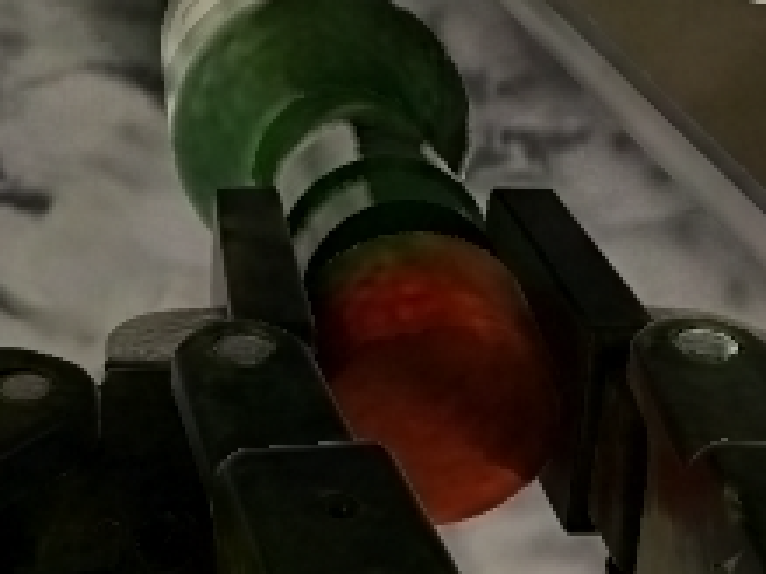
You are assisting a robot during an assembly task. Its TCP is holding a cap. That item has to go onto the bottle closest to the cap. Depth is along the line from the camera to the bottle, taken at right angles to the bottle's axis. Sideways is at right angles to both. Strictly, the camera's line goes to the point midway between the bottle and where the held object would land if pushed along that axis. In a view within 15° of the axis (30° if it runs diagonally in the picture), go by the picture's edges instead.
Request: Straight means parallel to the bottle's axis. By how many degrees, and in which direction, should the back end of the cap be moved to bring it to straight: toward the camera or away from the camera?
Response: 14°, toward the camera
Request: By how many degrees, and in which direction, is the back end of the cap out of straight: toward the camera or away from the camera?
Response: 14°, away from the camera
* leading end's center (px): [403, 336]
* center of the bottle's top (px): [403, 298]
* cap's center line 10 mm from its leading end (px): [422, 395]
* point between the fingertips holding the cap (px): [376, 267]
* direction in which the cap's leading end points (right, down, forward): [-0.01, -0.48, 0.88]
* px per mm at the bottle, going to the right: 9.2
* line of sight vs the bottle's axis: 22°
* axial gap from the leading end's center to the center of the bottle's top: 9.4 mm
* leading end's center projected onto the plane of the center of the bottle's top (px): [389, 305]
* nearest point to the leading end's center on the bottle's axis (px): [418, 328]
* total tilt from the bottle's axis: 15°
